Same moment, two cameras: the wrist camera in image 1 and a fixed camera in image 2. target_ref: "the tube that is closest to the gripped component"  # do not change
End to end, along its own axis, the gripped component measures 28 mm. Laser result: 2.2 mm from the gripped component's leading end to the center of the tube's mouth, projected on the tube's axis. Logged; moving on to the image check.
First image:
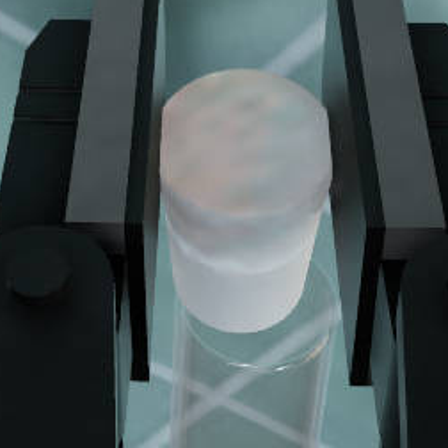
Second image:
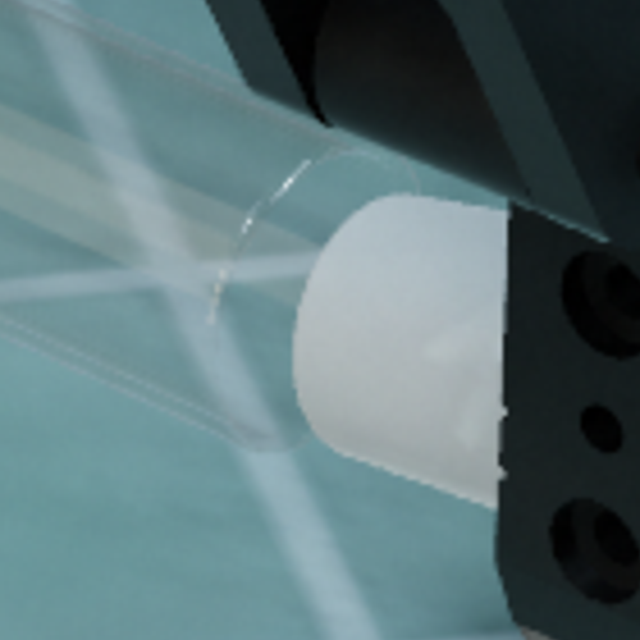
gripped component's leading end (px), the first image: (238, 275)
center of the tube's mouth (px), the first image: (256, 300)
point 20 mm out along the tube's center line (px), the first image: (267, 187)
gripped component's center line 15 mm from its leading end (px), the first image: (242, 206)
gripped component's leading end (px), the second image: (372, 323)
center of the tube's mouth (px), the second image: (319, 298)
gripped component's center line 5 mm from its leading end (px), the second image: (438, 340)
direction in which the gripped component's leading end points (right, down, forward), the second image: [-0.74, -0.22, 0.63]
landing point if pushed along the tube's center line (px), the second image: (344, 310)
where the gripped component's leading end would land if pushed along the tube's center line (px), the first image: (237, 287)
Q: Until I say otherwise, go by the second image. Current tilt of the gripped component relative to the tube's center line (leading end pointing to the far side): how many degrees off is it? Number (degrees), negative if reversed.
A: 3.6
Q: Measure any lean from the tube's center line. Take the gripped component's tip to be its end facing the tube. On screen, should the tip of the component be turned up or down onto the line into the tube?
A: up
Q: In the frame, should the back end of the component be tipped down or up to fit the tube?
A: down
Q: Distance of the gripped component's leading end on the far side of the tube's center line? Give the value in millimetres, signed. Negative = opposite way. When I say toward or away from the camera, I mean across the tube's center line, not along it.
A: 2.9
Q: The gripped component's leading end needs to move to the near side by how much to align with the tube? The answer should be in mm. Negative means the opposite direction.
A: 2.9
